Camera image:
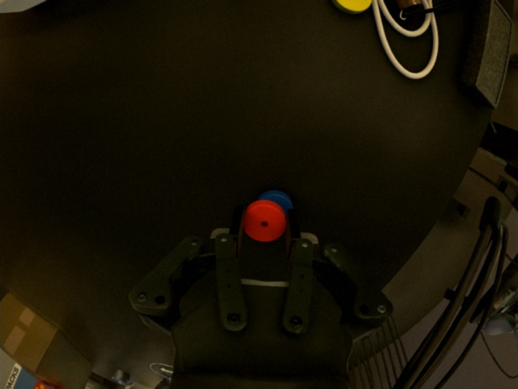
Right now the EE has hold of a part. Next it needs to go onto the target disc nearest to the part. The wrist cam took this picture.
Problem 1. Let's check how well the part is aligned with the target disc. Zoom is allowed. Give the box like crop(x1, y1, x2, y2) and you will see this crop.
crop(200, 150, 310, 260)
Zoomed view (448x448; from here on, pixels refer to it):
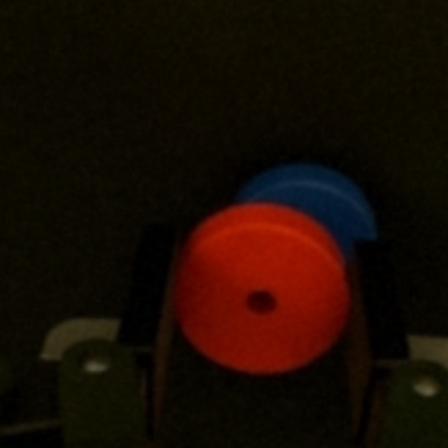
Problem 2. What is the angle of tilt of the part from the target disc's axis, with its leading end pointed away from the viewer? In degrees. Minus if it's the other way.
+1.6
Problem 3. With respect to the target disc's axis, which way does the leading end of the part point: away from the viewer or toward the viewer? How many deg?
away, 1.6°
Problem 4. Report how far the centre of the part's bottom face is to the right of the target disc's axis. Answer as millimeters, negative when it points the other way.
-9
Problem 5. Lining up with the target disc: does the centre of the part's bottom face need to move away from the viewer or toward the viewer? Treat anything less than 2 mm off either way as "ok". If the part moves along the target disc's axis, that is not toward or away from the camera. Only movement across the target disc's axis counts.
away
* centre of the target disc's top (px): [300, 248]
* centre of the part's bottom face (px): [261, 277]
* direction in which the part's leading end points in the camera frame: [0.03, -0.44, 0.90]
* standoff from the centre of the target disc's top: 24 mm
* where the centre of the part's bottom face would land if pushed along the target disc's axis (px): [262, 219]
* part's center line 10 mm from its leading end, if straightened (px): [261, 306]
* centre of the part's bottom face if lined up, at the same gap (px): [303, 308]
